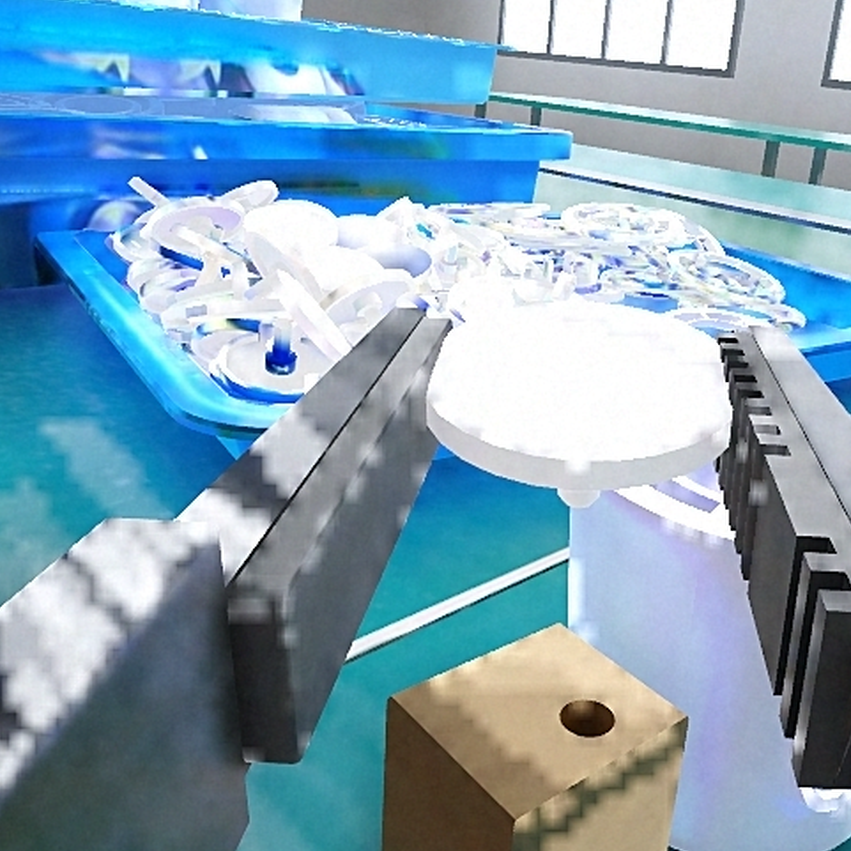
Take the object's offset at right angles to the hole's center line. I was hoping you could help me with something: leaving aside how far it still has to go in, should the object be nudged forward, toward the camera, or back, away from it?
forward
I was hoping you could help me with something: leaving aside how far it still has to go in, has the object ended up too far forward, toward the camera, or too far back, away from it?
back
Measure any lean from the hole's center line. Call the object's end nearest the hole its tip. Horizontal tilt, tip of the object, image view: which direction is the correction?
Left
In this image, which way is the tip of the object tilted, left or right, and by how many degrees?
Right, 2.7 degrees
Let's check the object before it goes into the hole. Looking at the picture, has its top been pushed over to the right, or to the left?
Left
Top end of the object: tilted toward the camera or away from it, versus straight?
Toward
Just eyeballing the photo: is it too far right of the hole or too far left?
It's too far left.
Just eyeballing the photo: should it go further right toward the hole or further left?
It should go further right.
